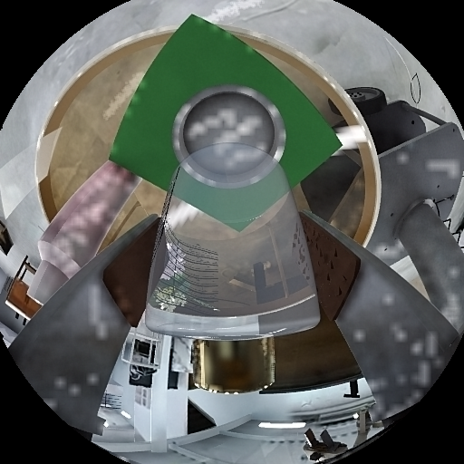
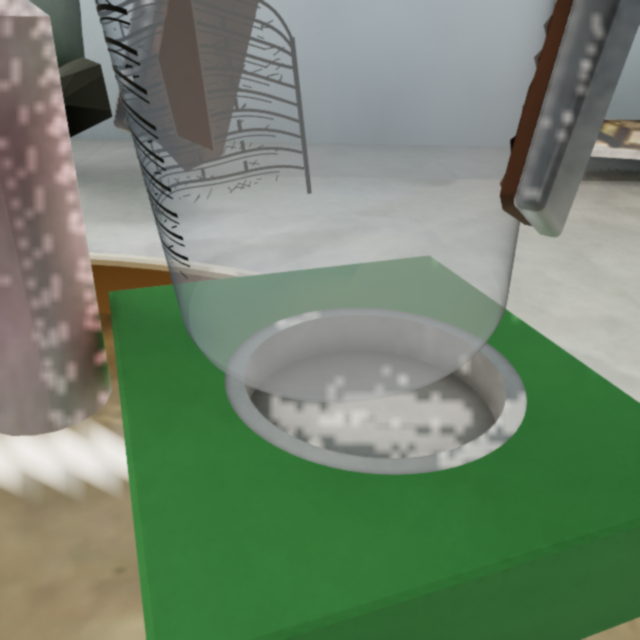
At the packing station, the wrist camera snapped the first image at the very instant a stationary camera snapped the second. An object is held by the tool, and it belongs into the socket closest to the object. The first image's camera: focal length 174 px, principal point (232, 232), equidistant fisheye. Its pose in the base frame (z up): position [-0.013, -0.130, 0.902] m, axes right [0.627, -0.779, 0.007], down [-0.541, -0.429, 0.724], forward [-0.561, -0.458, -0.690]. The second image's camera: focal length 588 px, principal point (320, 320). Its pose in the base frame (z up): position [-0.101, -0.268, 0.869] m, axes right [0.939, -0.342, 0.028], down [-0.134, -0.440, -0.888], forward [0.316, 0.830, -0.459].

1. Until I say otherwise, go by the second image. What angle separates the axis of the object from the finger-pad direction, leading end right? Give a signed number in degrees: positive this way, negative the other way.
0

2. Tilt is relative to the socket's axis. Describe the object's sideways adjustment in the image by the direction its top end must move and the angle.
Right, 4°

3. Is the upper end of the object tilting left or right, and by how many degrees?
Left, 4 degrees

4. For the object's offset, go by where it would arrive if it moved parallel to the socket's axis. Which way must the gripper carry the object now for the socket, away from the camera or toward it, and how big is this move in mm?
Away from the camera, 19 mm.

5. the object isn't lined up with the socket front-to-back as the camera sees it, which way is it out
forward, toward the camera

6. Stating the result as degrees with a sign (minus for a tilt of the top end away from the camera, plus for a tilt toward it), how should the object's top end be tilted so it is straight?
-12°

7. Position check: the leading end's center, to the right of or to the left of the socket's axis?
Left

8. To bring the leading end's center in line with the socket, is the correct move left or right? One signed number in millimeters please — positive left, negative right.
-8

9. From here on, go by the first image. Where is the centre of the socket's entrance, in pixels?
(228, 140)

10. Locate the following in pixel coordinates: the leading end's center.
(229, 190)

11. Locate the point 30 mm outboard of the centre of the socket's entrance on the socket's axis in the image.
(228, 156)

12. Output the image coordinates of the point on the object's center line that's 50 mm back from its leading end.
(231, 276)

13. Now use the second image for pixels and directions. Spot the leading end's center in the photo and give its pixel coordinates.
(342, 293)

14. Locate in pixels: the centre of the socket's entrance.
(373, 372)

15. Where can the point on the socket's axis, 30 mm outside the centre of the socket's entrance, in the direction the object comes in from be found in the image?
(382, 266)

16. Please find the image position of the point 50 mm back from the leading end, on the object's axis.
(327, 39)

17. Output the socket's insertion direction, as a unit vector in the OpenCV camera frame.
[-0.03, 0.89, 0.46]

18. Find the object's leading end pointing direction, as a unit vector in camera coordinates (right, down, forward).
[0.07, 0.78, 0.62]

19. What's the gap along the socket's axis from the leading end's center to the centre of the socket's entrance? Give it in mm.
31 mm

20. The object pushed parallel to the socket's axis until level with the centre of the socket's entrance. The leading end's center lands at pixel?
(336, 412)

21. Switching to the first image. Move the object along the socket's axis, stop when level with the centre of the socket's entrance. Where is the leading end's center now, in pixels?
(229, 167)

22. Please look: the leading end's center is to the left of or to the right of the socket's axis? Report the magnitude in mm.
Right, 1 mm

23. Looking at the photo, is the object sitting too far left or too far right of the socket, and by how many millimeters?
Too far right, 1 mm

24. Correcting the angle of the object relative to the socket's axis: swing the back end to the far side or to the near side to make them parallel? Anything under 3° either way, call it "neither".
Near side

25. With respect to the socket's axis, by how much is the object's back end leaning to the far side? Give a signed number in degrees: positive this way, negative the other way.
12
